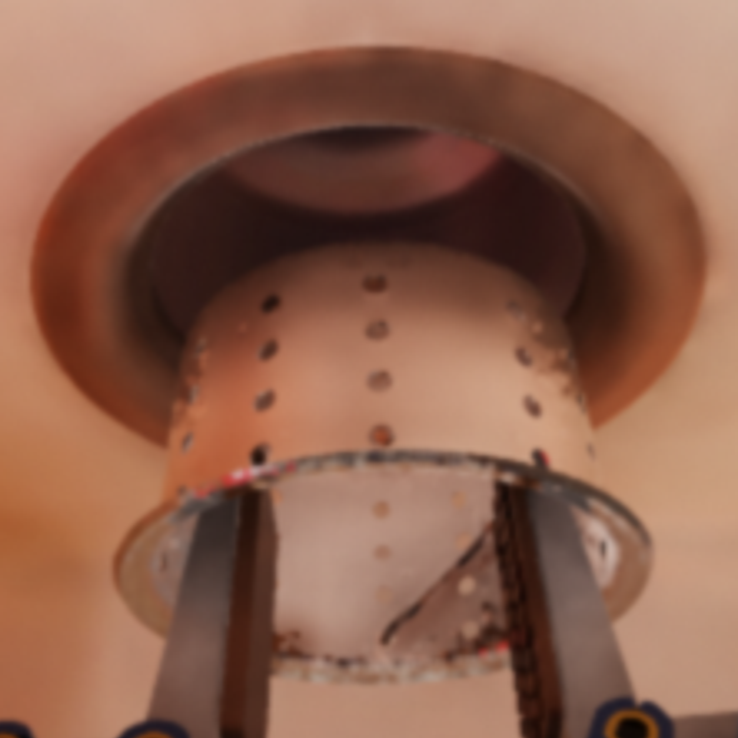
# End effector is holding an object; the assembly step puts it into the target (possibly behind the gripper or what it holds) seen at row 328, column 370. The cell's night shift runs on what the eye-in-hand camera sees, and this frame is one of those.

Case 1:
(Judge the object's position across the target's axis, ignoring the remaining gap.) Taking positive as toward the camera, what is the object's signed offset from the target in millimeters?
-2 mm

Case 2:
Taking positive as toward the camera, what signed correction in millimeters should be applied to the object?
+2 mm

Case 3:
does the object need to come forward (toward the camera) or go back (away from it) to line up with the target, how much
forward, 2 mm

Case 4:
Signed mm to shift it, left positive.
1 mm

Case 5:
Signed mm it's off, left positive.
-1 mm

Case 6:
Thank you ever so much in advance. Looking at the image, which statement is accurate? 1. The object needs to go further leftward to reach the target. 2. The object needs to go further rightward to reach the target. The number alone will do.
1
